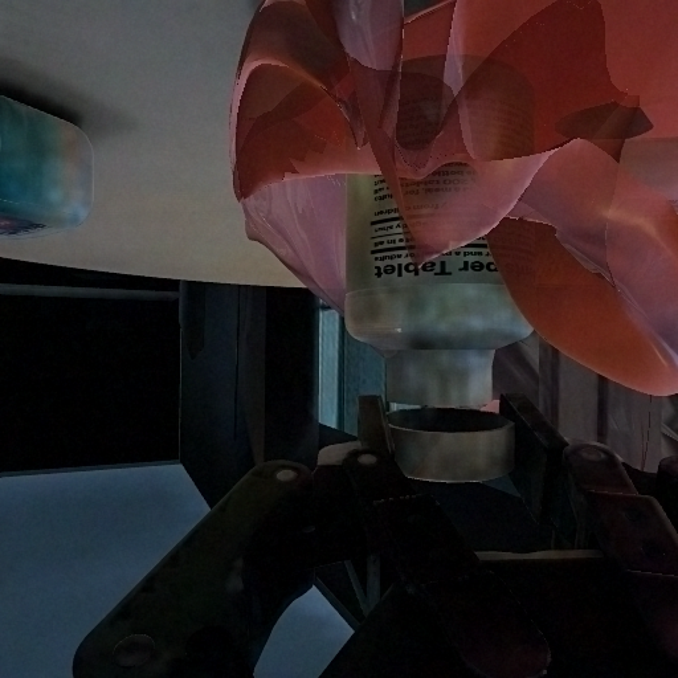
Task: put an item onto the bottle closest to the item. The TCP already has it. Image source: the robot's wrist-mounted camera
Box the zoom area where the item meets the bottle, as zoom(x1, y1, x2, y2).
zoom(320, 310, 550, 540)
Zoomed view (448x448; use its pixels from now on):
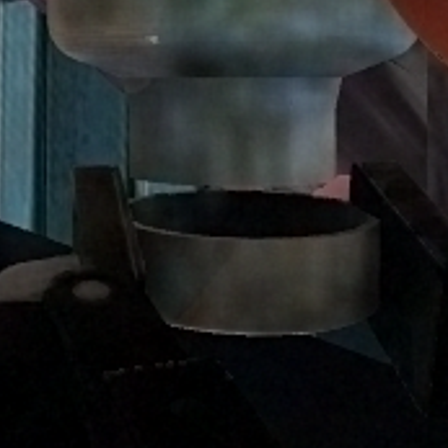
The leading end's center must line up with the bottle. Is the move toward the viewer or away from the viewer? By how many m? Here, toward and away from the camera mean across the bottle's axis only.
Hard to tell from this view: probably between 0.0100 m toward and 0.0080 m away. I'd look again from closer, or from another side.
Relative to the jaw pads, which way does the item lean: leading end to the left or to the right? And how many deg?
0 degrees
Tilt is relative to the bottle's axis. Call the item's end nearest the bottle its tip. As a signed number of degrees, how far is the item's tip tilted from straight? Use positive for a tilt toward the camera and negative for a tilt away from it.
+4°
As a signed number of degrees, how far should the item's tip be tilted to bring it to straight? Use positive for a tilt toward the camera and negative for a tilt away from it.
-4°
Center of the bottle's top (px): (230, 176)
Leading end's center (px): (242, 211)
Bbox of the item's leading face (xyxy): [111, 188, 380, 241]
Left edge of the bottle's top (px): (128, 175)
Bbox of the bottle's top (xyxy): [130, 167, 334, 187]
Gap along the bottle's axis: 0.0050 m
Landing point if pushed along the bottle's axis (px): (242, 178)
